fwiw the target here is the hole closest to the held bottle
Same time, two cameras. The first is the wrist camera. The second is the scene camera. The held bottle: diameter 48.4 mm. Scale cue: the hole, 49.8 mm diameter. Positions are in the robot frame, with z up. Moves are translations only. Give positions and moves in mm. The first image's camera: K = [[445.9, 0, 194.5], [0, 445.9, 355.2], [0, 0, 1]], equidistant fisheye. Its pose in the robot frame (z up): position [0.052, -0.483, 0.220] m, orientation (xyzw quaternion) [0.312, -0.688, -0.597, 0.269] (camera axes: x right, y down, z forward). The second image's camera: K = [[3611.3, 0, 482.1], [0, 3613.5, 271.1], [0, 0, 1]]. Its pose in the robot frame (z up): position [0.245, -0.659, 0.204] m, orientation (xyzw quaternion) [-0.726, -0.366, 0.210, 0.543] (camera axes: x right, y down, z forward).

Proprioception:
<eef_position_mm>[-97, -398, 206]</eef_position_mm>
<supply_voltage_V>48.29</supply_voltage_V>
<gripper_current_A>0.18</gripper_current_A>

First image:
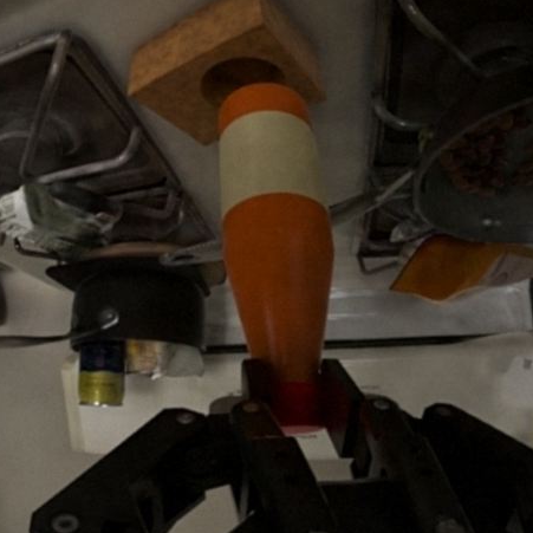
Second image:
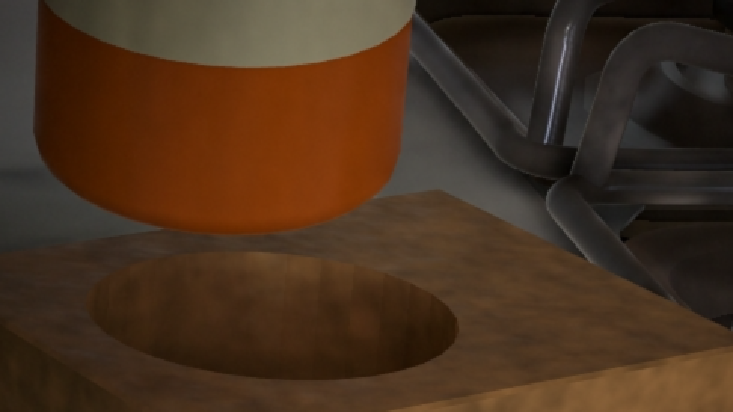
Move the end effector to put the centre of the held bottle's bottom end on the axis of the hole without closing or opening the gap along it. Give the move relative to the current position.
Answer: [4, 8, 0]
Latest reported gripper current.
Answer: 0.18 A
